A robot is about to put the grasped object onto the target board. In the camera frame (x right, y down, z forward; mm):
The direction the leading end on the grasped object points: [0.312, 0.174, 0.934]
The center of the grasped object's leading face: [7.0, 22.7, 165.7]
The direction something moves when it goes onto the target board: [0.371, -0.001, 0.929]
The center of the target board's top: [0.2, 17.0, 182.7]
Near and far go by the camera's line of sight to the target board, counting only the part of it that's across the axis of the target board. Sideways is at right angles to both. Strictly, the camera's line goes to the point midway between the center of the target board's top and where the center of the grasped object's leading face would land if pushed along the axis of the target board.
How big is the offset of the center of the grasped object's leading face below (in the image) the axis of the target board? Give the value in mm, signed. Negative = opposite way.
9.3
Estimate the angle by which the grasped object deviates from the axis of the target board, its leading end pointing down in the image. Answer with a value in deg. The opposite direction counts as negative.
9
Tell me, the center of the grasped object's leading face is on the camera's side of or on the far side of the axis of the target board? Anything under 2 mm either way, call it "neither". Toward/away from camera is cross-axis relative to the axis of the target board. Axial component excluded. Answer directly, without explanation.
camera's side
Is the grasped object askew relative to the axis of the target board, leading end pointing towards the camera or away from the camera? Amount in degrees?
away, 6 degrees
